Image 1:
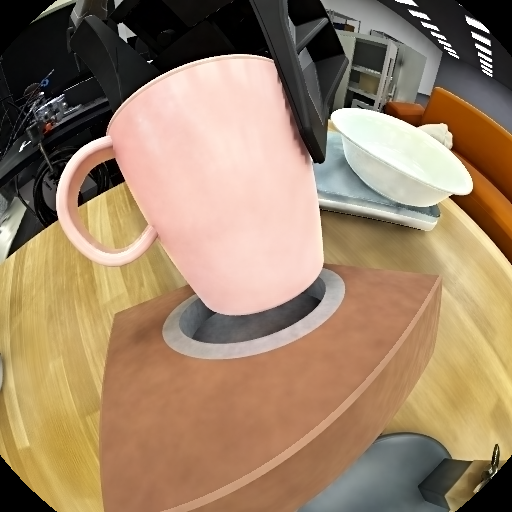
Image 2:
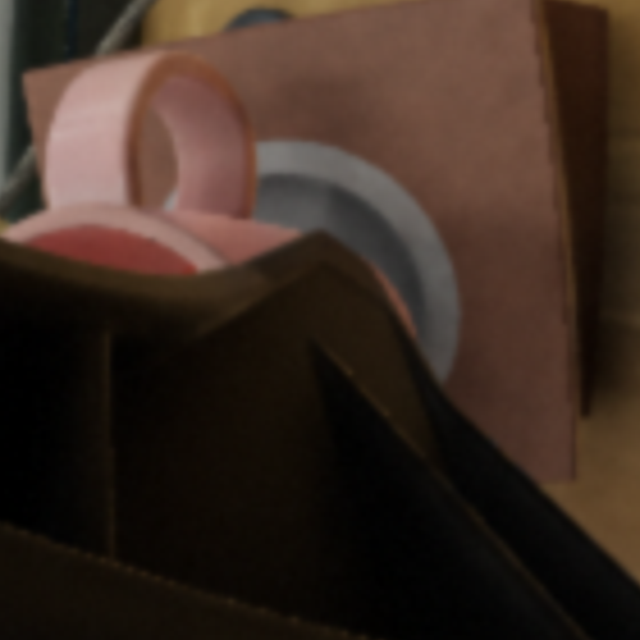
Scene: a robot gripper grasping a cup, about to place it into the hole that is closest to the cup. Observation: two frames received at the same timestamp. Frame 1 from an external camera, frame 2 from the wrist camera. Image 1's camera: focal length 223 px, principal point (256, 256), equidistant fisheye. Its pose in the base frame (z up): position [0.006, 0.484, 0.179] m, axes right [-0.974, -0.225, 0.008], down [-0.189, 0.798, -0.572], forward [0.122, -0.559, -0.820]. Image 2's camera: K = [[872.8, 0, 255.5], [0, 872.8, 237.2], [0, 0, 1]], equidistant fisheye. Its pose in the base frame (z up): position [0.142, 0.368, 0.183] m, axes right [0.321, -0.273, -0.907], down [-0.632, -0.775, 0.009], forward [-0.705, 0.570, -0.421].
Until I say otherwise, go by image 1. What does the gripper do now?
Tilt the cup's tail end 6° to the right and 8° further from the camera, pivoting on its leading end. Shift the cup 7 mm to the left and 6 mm nearer to the camera. Then guide it straight in.
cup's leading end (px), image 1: (262, 276)
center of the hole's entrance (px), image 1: (250, 298)
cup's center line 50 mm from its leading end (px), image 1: (212, 147)
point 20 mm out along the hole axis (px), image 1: (234, 245)
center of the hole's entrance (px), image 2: (290, 309)
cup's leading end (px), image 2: (302, 359)
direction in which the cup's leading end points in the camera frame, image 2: [0.45, -0.06, 0.89]
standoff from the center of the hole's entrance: 5 mm
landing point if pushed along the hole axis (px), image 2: (310, 351)
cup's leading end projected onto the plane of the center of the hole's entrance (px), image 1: (265, 287)
